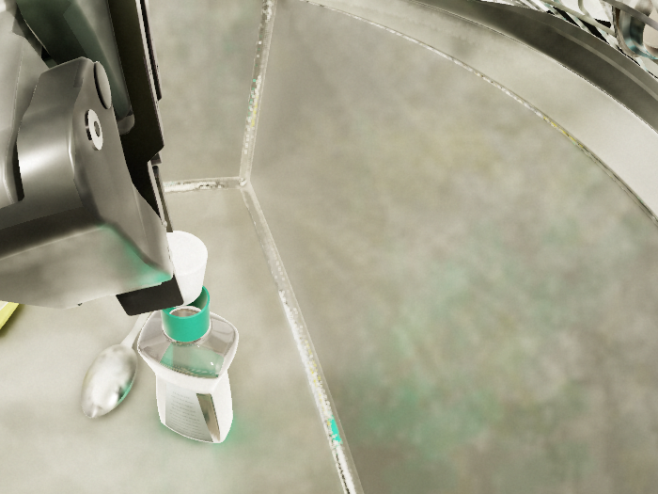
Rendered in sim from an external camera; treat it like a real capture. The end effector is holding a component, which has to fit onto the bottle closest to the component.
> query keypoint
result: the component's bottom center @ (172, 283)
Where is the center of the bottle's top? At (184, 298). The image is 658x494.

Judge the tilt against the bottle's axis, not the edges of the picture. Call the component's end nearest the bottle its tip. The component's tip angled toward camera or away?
away
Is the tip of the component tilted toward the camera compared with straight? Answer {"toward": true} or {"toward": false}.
{"toward": false}
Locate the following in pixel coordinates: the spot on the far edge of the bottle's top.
(182, 279)
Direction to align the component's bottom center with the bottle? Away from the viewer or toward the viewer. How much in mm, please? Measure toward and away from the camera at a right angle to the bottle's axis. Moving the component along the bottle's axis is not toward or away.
5 mm toward
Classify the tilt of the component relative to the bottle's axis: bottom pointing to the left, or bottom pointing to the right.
left
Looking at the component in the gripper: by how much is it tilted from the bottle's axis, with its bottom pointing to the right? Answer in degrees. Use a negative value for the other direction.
-7
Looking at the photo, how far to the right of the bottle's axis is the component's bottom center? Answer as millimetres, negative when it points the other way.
-4
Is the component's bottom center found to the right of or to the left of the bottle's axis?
left
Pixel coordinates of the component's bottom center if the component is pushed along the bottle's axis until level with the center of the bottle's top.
(173, 290)
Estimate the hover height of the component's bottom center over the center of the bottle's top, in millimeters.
4
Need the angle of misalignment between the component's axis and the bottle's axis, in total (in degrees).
8
